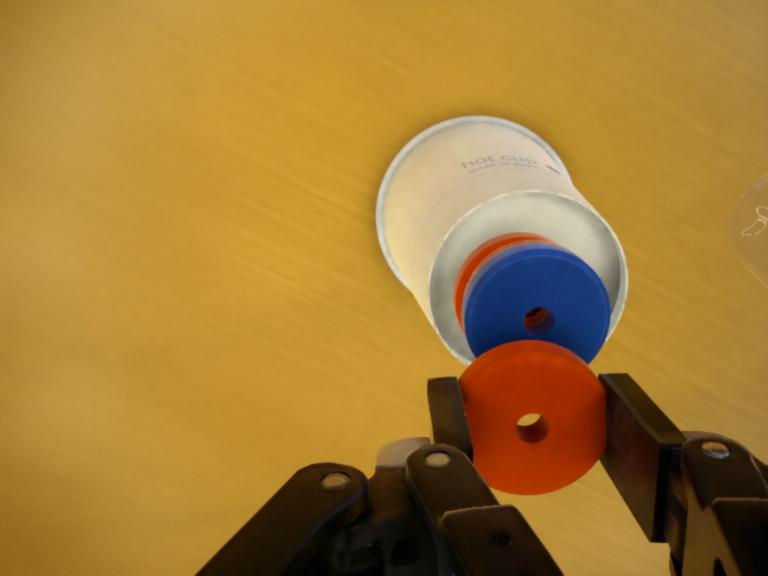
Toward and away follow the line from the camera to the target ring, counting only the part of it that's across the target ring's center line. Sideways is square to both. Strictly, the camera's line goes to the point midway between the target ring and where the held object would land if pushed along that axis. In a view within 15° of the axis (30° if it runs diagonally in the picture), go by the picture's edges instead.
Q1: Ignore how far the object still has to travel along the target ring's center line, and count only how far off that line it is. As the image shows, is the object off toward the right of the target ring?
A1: No

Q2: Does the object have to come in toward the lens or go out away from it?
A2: in

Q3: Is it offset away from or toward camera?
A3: Away

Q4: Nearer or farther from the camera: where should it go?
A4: nearer
